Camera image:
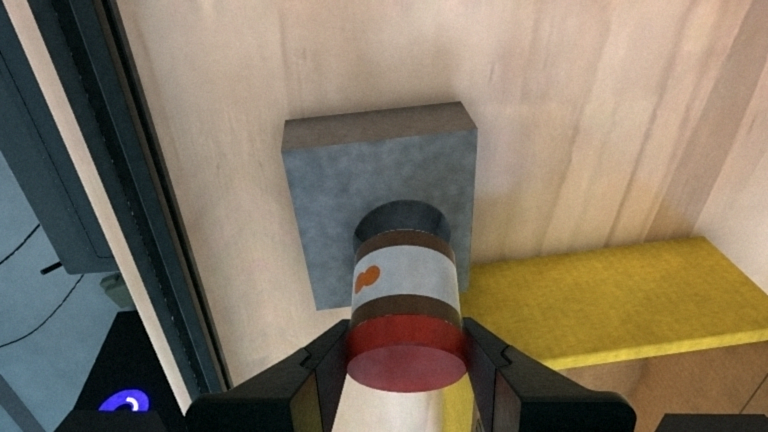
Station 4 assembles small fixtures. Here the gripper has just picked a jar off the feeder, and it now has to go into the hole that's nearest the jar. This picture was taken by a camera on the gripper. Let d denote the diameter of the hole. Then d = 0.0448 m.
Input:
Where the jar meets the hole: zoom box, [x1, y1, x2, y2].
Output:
[300, 150, 570, 420]
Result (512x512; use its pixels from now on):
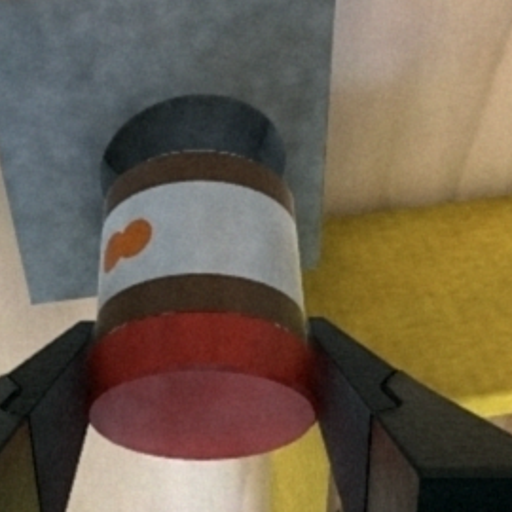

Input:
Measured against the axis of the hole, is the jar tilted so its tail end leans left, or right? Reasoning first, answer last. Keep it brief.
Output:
Leading end at (198, 203)
50 mm back along its center line: (201, 410)
If it were straight, that would be at (237, 378)
The difference has a component of 43.5 px left
At about 5.17 px/mm, that's 43.5 / 5.17 = 8.4 mm
Its tail end leans asin(8.4 / 50) = 10° that way, so its leading end points right
Answer: left

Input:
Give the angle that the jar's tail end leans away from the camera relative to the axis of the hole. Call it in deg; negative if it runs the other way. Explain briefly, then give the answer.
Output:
If it were straight, the jar would be seen about 42° from end-on
It's seen about 54° from end-on
Its tail end leans 54 - 42 = 12° away from the camera, so its leading end points toward the camera
Answer: 12

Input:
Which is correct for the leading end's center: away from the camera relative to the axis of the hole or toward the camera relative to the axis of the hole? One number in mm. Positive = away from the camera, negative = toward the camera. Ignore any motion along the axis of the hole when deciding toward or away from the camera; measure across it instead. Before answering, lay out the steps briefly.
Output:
Leading end at (198, 203), hole at (193, 171)
Gap along the axis ≈ 7.8 mm
Pushed straight in, it lands at (193, 182)
Its miss has a component of 10.5 px away from the camera
Scale that way ≈ 3.16 px/mm
Offset = 10.5 / 3.16 = 3.3 mm
Answer: 3.3

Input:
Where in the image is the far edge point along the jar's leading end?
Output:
(212, 252)

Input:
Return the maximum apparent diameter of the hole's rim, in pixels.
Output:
187 px

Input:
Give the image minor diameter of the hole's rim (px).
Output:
143 px

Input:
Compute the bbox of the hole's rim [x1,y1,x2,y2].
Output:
[100, 94, 285, 239]

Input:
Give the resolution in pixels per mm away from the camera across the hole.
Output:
3.2
